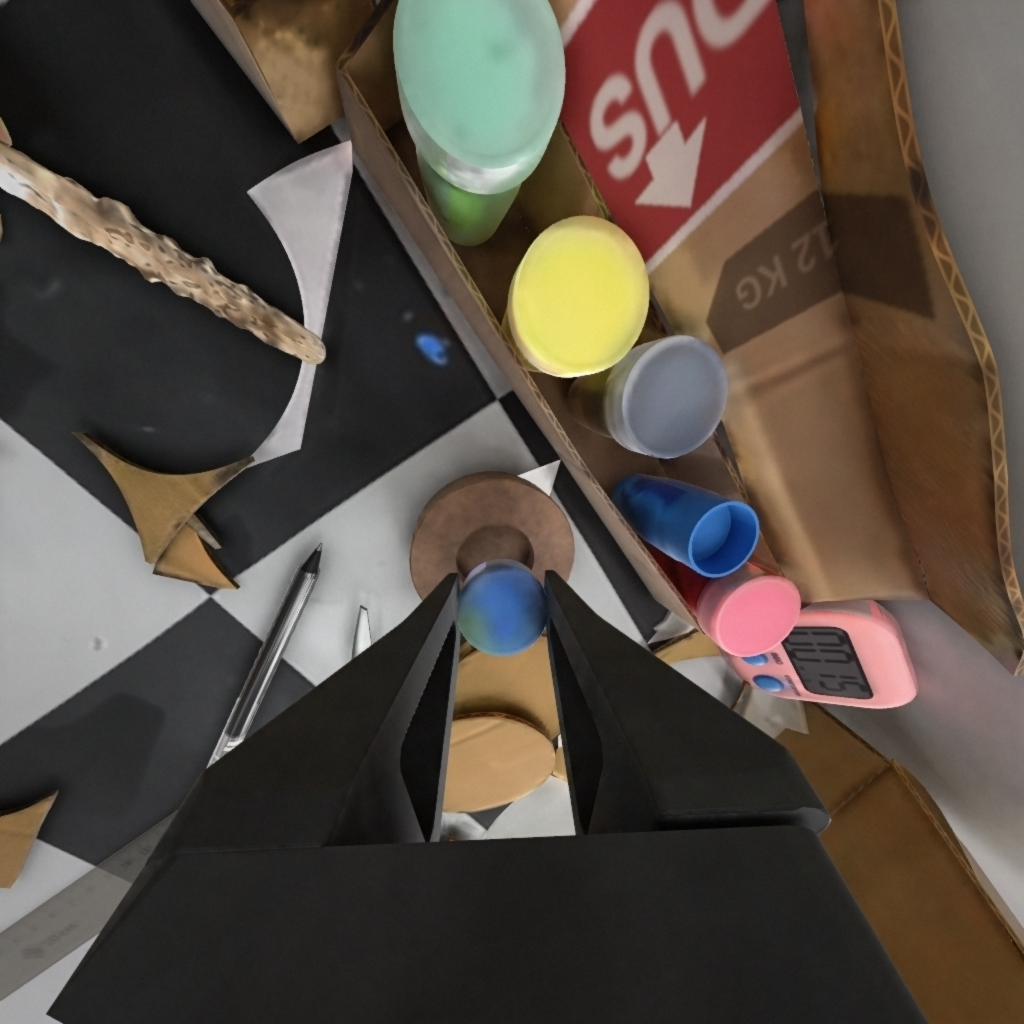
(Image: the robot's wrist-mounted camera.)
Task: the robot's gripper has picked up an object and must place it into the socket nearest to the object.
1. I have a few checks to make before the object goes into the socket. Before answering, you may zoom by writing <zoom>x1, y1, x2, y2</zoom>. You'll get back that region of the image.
<zoom>380, 450, 580, 650</zoom>
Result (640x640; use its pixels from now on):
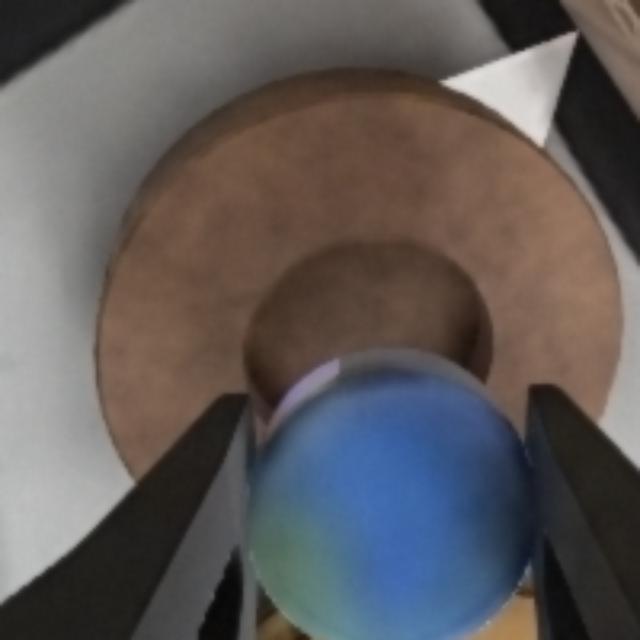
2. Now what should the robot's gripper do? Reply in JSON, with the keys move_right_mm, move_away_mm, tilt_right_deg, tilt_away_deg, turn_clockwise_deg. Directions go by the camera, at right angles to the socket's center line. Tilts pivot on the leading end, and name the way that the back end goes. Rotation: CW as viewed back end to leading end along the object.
{"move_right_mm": 2.3, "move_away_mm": -7.8, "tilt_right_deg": 3, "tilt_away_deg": 16, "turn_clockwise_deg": 0}
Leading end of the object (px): (389, 480)
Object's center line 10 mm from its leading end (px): (393, 510)
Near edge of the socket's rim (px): (333, 242)
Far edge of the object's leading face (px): (428, 605)
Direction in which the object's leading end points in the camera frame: [-0.06, -0.05, 1.00]
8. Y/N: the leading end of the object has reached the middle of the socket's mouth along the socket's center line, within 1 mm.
No
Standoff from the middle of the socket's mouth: 14.0 mm
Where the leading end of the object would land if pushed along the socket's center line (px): (370, 418)
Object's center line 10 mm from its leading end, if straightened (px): (405, 533)
